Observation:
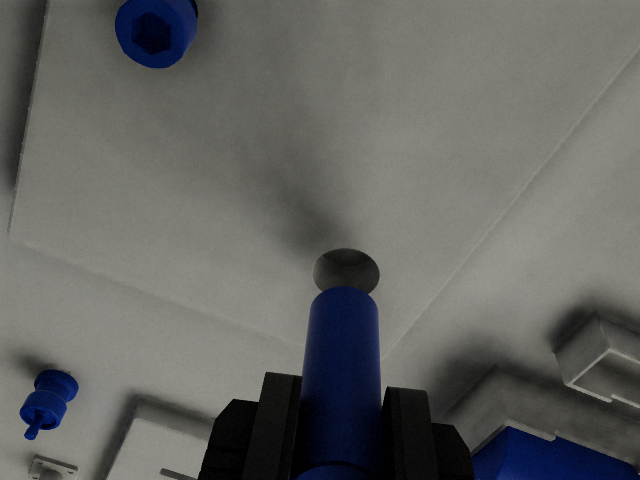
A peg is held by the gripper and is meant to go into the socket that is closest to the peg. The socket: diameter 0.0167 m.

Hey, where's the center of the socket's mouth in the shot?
(345, 275)
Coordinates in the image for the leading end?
(344, 313)
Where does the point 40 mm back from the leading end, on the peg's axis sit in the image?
(337, 451)
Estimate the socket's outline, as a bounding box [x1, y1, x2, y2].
[312, 248, 379, 299]
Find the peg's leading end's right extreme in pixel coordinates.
(378, 315)
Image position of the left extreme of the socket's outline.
(312, 272)
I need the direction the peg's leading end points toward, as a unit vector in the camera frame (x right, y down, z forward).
[0.06, -0.51, 0.86]
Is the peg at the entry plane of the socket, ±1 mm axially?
No
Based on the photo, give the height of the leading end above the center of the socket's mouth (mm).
13.5 mm
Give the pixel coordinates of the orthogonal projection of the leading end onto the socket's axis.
(343, 312)
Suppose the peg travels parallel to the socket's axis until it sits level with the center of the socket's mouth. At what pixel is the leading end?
(346, 275)
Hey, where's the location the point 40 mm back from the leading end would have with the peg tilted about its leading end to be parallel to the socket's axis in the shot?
(334, 467)
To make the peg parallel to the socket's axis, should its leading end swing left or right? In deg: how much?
Right, 0.6 degrees
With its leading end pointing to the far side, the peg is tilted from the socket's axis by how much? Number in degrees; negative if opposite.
6.5
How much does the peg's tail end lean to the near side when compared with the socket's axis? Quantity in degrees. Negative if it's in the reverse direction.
6.5
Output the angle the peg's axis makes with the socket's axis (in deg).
6.5 degrees
